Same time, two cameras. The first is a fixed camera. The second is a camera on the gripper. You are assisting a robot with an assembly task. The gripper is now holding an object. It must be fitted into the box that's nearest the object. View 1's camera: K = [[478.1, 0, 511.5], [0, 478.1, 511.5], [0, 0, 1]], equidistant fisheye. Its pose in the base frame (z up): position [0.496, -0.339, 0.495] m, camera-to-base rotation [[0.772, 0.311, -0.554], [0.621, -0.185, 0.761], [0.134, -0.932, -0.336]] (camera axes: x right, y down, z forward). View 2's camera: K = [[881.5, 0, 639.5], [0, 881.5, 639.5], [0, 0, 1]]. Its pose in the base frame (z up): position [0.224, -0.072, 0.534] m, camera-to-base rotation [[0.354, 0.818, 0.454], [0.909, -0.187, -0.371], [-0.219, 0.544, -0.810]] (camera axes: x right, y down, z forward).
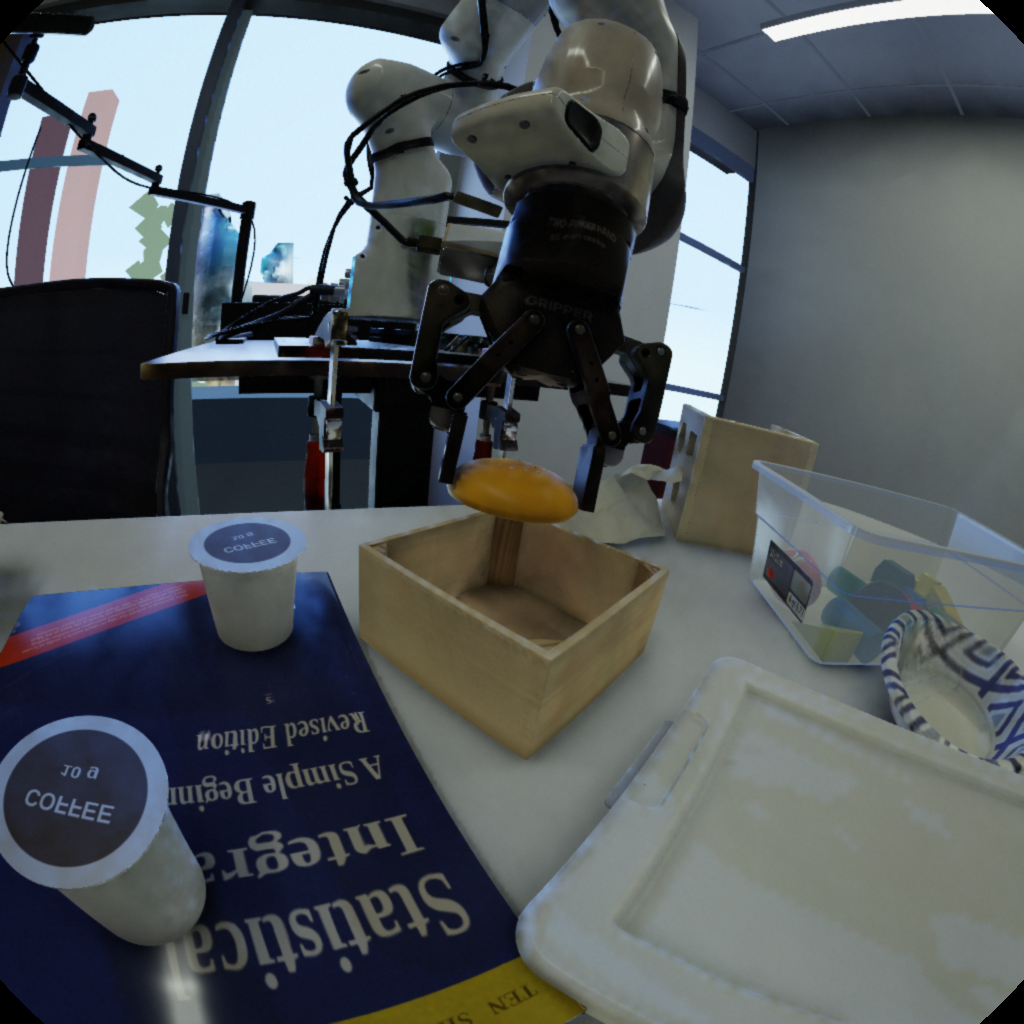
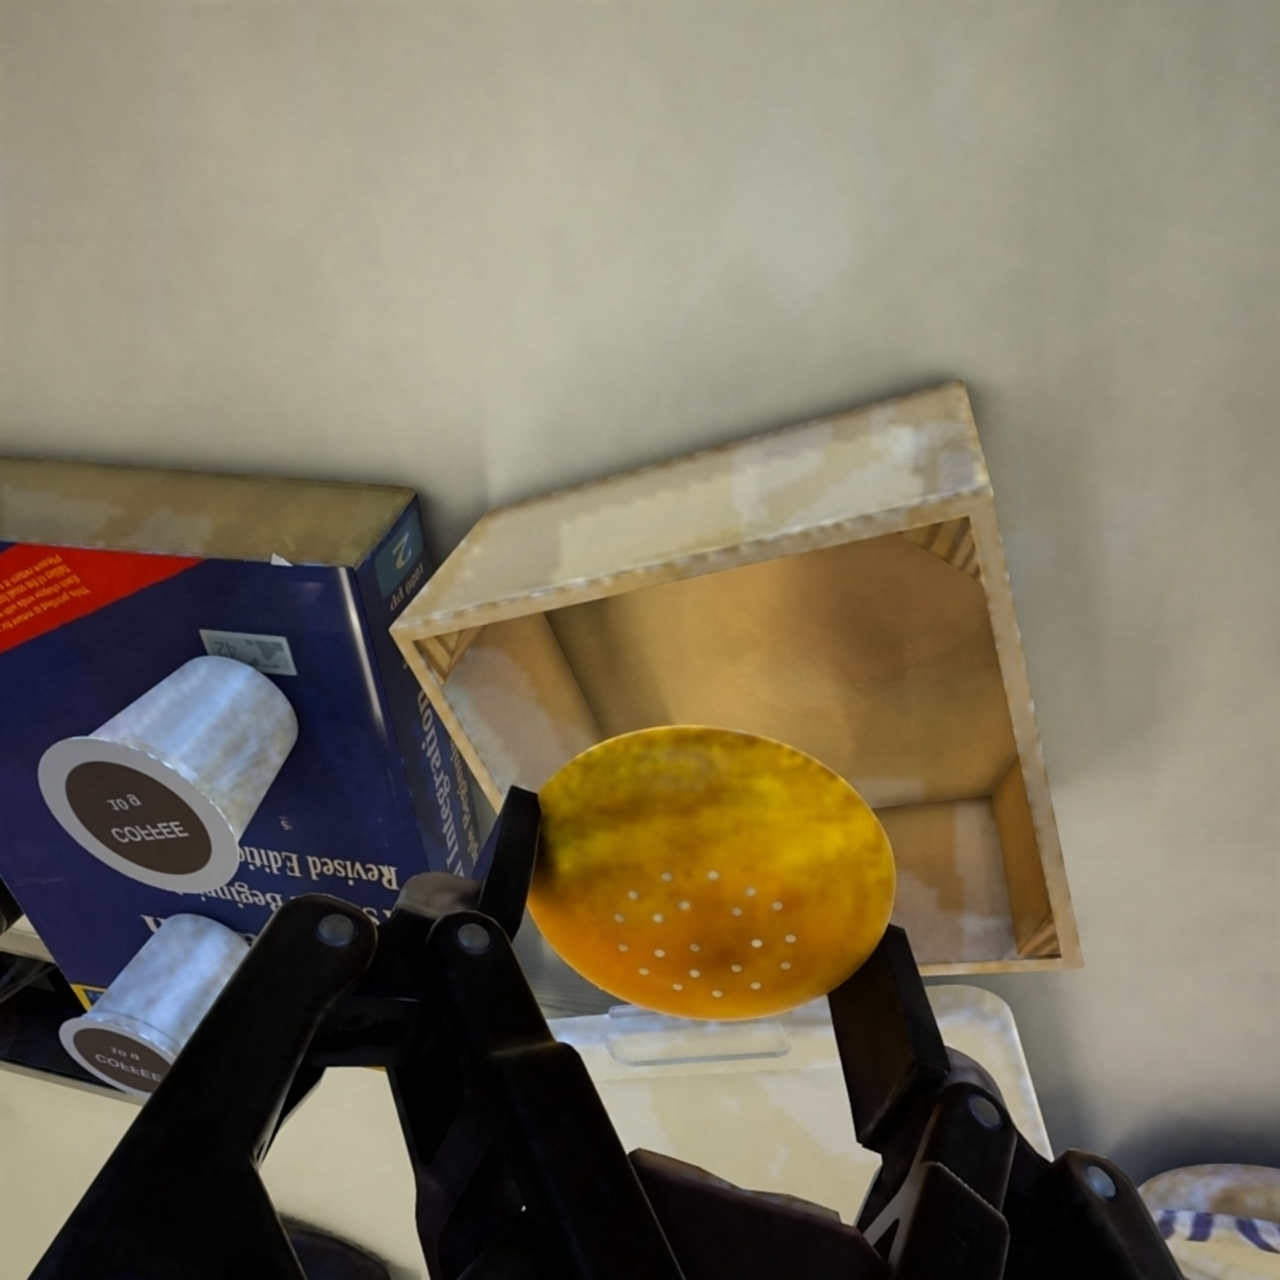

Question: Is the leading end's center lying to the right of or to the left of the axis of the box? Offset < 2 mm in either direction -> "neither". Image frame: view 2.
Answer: Left

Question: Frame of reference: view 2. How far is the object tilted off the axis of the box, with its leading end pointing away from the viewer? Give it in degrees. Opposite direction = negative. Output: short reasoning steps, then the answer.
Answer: If it were straight, the object would be seen about 48° from end-on
It's seen about 47° from end-on
Its rear end leans 48 - 47 = 1° toward the viewer, so its leading end points away from the viewer
Answer: +1

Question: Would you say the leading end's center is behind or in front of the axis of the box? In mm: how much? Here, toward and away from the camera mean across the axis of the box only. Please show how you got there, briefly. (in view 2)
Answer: View 2: leading end at [703, 861], box at [745, 803]
View 1: leading end at [511, 501], box at [523, 559]
Let g be the gap along the axis, d the offset away from view 2's camera, and s the offset to the right in view 2
s ≈ -6.6 mm
In view 2 it looks 13.1 mm out along the axis: 0.7 g + 0.72 d + 0.02 s = 13.1
In view 1 it looks 31.0 mm out along the axis: 0.91 g - 0.37 d + 0.21 s = 31.0
Solving: g = 30.9 mm, d = -11.6 mm
Answer: In front, 11.6 mm

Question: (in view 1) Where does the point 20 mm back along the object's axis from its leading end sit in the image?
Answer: [518, 467]

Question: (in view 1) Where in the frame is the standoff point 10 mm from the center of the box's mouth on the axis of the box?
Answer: [525, 543]

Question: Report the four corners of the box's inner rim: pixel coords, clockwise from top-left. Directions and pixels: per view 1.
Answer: [368, 546], [507, 507], [661, 568], [550, 653]

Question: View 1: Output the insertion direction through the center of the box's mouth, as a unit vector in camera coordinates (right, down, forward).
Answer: [-0.13, 0.93, 0.34]

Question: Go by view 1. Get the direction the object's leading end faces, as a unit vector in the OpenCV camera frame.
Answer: [-0.20, 0.94, 0.28]

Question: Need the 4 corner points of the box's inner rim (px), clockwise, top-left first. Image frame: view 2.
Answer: [412, 639], [970, 511], [1063, 959], [609, 981]

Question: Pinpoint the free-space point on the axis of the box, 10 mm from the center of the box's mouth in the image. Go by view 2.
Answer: [740, 833]

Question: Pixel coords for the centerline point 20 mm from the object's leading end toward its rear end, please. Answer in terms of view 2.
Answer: [695, 943]

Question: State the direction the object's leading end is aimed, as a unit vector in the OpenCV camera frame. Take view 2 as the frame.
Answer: [0.14, -0.54, 0.83]

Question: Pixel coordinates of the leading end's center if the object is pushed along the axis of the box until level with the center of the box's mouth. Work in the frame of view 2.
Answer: [725, 761]

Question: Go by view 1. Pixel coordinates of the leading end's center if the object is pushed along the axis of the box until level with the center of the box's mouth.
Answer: [504, 551]

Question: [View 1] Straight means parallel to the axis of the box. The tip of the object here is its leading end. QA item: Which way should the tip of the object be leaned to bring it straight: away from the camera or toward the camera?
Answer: The tip should be leaned 3° away from the camera.

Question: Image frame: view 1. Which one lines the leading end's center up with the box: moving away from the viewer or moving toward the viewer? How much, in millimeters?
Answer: Toward, 7.0 mm

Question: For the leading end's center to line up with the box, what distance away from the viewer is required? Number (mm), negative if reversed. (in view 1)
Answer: -7.0

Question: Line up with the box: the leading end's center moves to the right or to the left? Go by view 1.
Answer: Right

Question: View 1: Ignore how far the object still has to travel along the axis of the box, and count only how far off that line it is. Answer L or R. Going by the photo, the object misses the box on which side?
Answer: L
